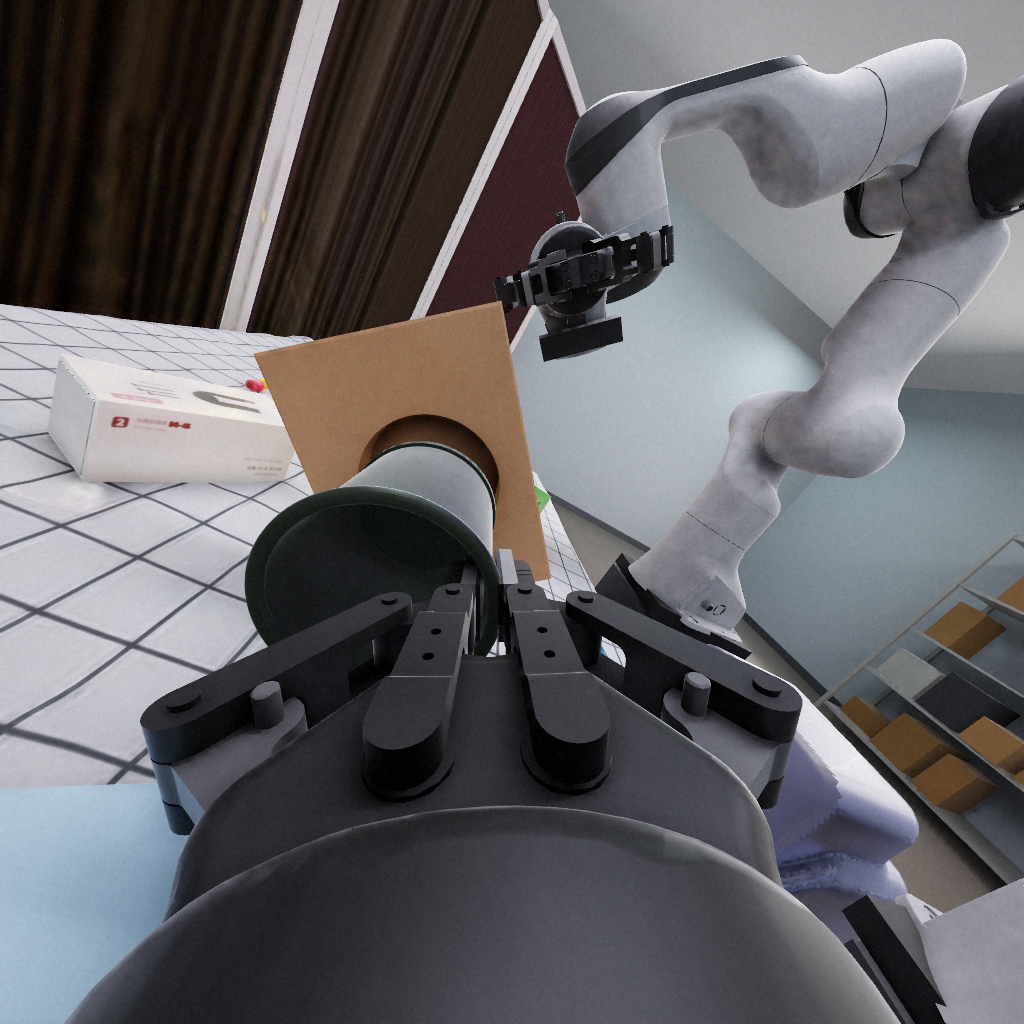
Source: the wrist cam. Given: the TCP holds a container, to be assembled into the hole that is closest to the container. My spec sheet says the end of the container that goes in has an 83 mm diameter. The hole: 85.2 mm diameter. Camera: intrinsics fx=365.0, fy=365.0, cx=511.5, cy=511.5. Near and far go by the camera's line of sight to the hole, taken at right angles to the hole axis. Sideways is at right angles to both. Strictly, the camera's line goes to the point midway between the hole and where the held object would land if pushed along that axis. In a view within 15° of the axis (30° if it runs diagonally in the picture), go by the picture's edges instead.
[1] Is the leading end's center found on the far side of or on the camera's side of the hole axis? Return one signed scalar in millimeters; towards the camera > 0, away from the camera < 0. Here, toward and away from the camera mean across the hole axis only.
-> -11.7
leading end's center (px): (426, 510)
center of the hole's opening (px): (430, 485)
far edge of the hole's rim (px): (406, 543)
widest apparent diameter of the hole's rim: 144 px
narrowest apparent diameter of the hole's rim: 131 px
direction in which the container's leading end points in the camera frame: [-0.05, -0.37, 0.93]
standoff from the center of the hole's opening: 9.7 mm
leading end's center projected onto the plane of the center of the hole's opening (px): (428, 504)
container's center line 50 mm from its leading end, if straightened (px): (410, 549)
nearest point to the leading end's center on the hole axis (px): (427, 491)
